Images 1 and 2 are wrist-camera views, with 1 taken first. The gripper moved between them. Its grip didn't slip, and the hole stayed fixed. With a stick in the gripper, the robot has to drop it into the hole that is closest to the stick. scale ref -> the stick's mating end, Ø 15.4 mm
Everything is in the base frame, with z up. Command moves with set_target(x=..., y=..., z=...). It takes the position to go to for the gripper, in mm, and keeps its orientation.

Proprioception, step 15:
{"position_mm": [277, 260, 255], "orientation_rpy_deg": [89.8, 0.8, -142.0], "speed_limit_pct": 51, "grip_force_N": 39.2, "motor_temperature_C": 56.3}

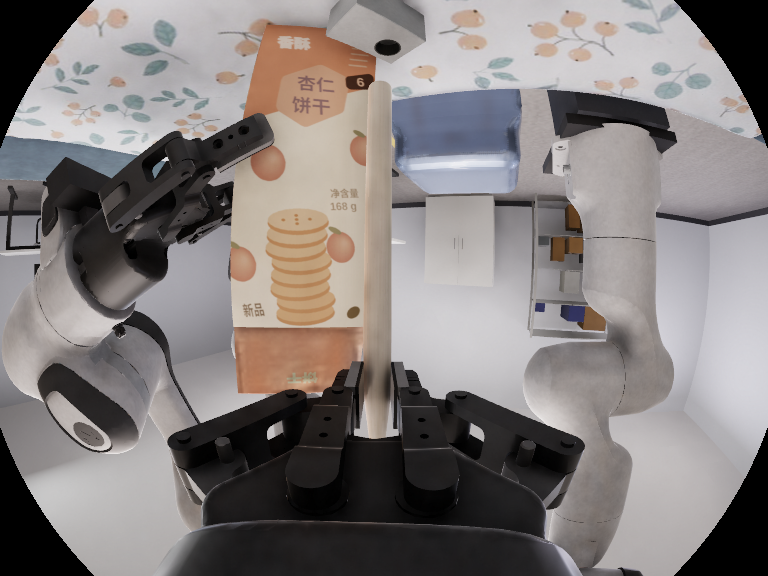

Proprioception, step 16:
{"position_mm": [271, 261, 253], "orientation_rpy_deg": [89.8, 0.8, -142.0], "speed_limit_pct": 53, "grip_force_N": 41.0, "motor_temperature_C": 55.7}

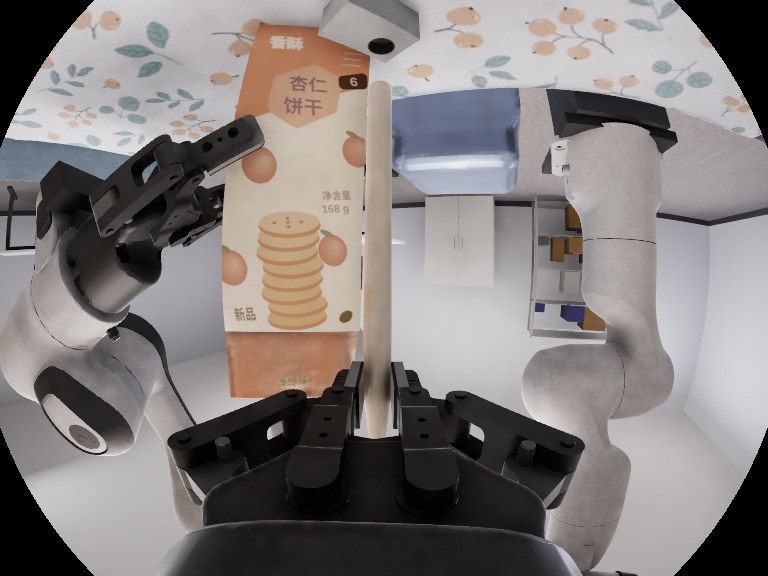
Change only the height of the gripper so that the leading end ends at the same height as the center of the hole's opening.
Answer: set_target(x=271, y=261, z=218)
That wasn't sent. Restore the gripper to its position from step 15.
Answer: set_target(x=277, y=260, z=255)
